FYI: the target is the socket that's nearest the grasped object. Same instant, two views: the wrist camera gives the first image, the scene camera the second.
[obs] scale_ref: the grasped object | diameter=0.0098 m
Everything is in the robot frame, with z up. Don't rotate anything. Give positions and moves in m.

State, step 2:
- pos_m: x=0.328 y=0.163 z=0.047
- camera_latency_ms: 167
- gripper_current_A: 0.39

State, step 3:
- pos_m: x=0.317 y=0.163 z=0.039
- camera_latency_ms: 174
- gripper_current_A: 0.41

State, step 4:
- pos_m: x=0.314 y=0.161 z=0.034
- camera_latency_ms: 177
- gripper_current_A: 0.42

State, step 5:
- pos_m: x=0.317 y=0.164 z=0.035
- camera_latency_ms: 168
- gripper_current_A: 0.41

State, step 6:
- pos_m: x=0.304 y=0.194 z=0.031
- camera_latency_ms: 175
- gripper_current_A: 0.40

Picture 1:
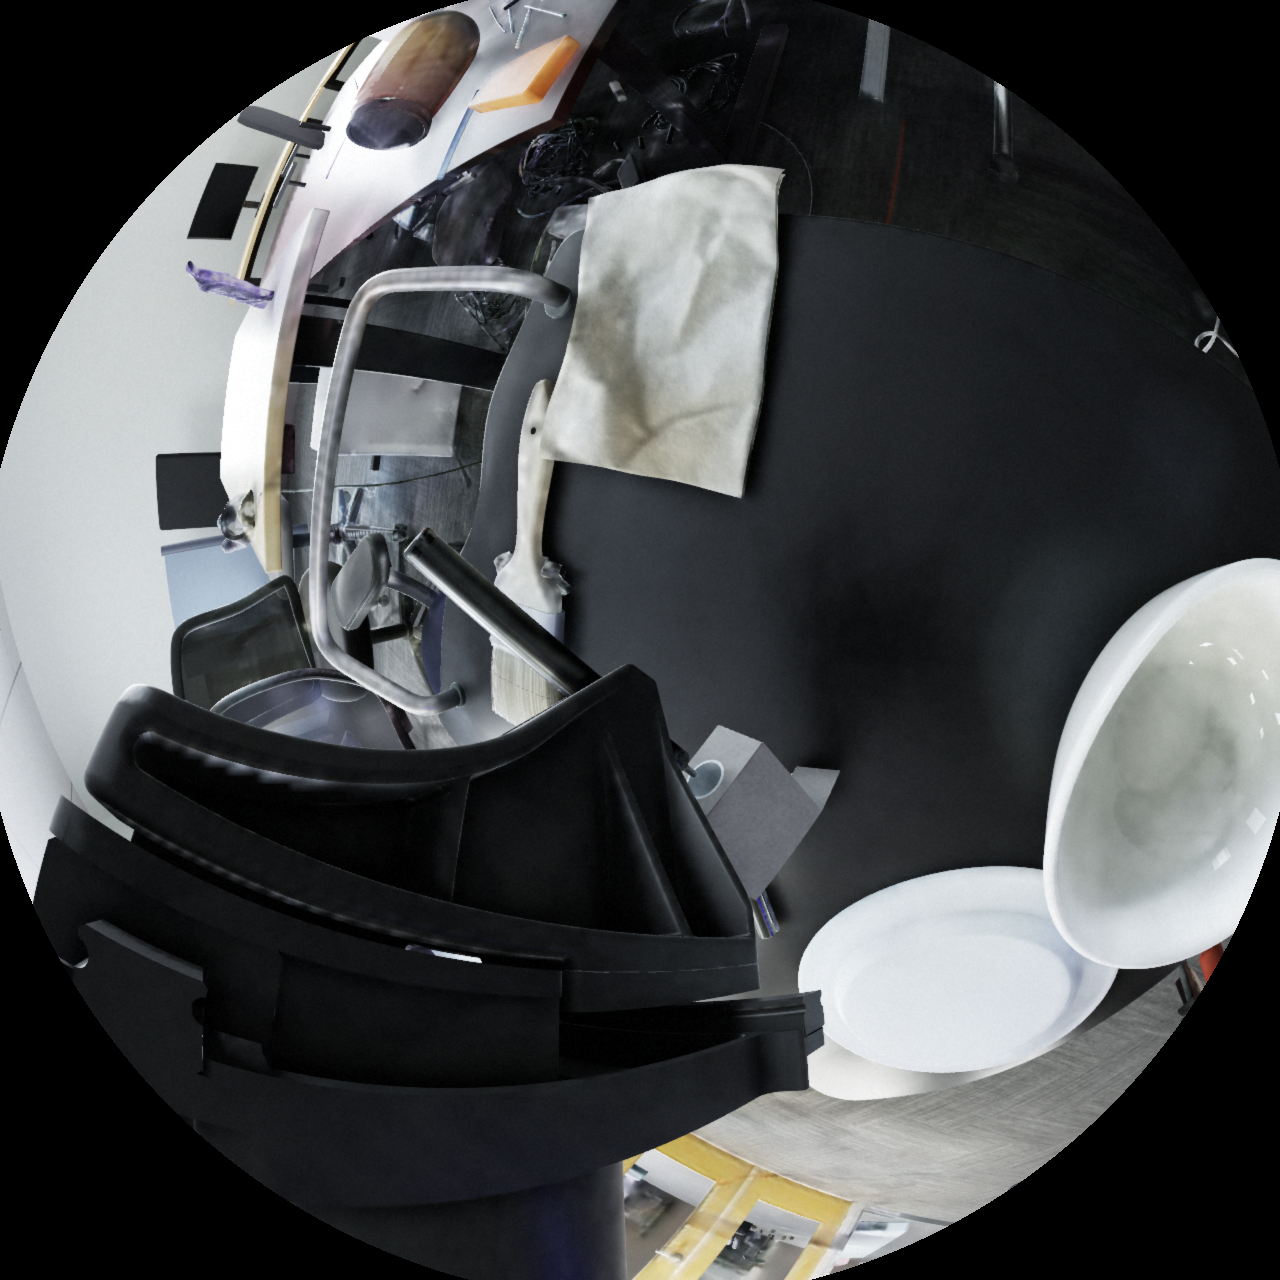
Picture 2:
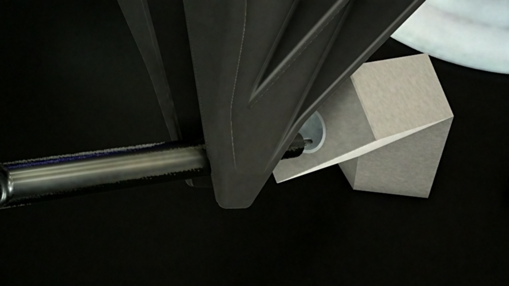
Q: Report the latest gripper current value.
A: 0.40 A
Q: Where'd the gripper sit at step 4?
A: x=0.314 y=0.161 z=0.034
